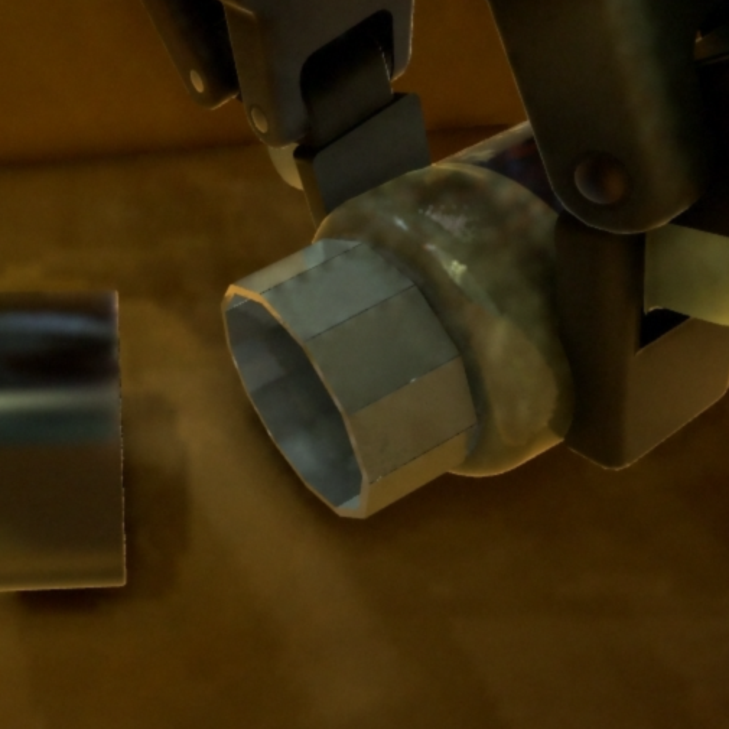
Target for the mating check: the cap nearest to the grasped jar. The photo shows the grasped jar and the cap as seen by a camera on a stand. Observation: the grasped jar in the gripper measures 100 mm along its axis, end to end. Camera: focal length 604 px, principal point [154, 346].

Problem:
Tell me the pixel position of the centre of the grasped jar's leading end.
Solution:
[285, 401]
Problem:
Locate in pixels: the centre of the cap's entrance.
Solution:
[121, 432]
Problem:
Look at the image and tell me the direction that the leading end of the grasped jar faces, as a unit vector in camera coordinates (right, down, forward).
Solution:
[-0.89, 0.44, -0.14]
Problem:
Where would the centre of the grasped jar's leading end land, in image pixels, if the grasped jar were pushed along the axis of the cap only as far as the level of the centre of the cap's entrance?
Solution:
[120, 407]
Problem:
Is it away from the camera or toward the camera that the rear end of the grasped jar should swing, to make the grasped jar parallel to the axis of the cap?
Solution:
toward
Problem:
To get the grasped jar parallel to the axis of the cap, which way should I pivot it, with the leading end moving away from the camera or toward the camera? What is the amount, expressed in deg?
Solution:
away, 3 degrees
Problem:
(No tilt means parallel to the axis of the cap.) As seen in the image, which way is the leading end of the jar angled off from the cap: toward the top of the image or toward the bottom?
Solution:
bottom
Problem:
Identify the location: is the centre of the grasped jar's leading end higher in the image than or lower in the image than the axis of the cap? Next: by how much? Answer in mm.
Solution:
higher, 4 mm
